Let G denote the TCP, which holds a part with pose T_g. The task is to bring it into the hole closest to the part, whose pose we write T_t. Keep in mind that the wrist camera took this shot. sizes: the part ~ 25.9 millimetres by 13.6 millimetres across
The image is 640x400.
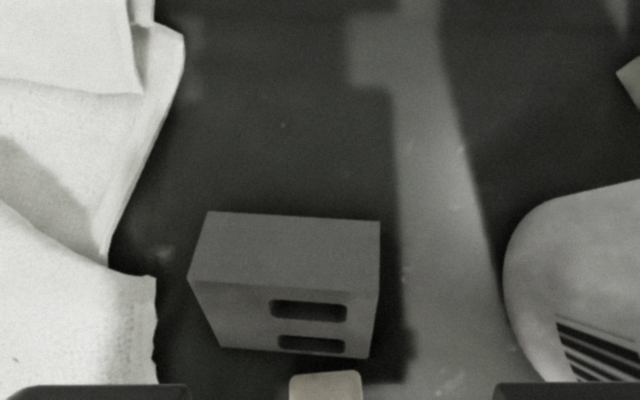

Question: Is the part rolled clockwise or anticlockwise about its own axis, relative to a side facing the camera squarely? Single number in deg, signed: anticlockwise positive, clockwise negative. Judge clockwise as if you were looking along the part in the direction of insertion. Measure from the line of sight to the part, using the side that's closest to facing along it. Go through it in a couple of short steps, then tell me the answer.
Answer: Across its leading end, its midline runs from [292, 381] to [358, 374]
Square to the camera, that would run from [292, 379] to [358, 375]
So it's rolled about 5° anticlockwise
=> 5

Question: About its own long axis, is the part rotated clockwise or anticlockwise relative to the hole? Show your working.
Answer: Across its leading end, its midline runs from [292, 381] to [358, 374]
Matched to the hole, that would run from [292, 379] to [358, 376]
So it's rolled about 5° anticlockwise
=> Anticlockwise

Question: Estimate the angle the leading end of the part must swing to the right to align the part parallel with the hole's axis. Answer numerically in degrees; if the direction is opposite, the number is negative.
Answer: 8

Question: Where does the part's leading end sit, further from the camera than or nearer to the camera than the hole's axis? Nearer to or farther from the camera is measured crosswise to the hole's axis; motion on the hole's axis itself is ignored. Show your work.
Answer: Leading end at [325, 377], hole at [311, 344]
Gap along the axis ≈ 13.1 mm
Pushed straight in, it lands at [328, 343]
Its miss has a component of 3.3 px nearer to the camera
Scale that way ≈ 0.99 px/mm
Offset = 3.3 / 0.99 = 3.3 mm
=> Nearer

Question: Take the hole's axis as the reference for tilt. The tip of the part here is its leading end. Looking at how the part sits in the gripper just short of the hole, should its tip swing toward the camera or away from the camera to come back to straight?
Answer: Its tip should swing 9° toward the camera.
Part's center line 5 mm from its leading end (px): [326, 391]
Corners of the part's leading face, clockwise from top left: [289, 373], [357, 366], [359, 382], [294, 388]
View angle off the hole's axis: 69°
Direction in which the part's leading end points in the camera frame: [-0.05, -0.67, 0.74]
